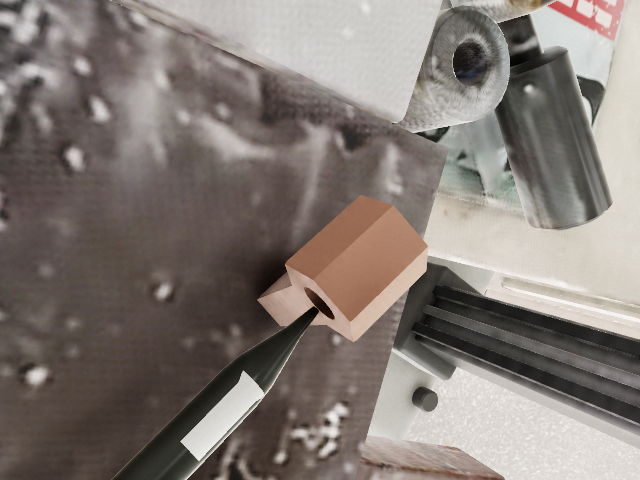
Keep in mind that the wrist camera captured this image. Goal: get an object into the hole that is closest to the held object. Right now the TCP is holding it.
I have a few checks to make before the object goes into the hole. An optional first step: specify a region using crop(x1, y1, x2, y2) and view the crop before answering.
crop(210, 250, 390, 430)
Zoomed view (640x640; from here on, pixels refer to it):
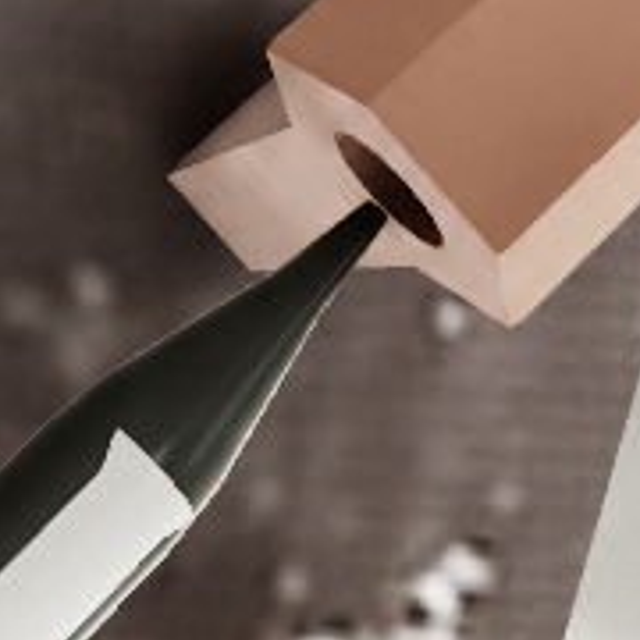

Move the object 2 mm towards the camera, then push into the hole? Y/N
No. Swing the object's back end 2° up in the image and 5° away from the camera, pivoting on its leading end. Then make that move, and push it straight in.

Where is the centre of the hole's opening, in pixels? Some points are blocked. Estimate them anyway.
[388, 189]

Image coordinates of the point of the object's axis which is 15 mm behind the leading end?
[175, 416]

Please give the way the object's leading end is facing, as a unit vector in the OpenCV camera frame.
[0.67, -0.64, 0.37]

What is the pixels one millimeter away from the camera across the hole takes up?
4.3

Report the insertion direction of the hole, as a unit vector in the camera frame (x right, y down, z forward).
[0.71, -0.64, 0.29]

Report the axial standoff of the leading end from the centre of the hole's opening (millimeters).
1

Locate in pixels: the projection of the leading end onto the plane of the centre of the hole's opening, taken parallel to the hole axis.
[387, 200]

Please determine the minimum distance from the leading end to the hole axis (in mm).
2
